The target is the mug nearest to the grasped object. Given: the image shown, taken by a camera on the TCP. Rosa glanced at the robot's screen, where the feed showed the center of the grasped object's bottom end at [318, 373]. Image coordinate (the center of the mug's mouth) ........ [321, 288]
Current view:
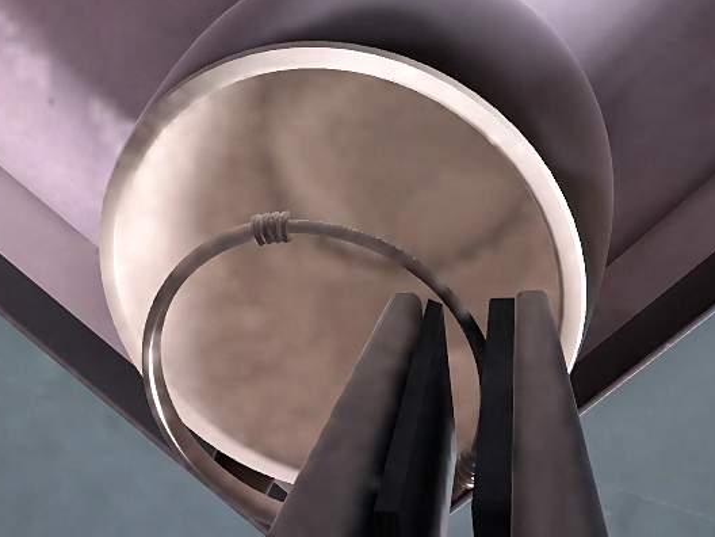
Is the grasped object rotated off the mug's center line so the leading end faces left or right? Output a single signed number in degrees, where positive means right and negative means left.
-1.1
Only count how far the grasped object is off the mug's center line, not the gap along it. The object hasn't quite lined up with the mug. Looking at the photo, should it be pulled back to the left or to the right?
It should be pulled back to the left.
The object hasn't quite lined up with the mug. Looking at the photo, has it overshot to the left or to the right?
It has overshot to the right.
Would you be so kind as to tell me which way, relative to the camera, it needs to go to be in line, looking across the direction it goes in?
Toward the camera
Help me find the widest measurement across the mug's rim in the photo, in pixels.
461
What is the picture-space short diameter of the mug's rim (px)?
397
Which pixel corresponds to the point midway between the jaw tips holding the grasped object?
[474, 375]
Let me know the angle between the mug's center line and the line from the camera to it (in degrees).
30.2
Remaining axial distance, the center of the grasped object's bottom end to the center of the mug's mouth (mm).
11 mm
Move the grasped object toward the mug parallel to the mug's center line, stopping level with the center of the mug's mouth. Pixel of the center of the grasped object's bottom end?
[335, 332]
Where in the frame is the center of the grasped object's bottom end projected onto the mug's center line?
[303, 326]
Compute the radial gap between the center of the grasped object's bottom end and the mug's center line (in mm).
7
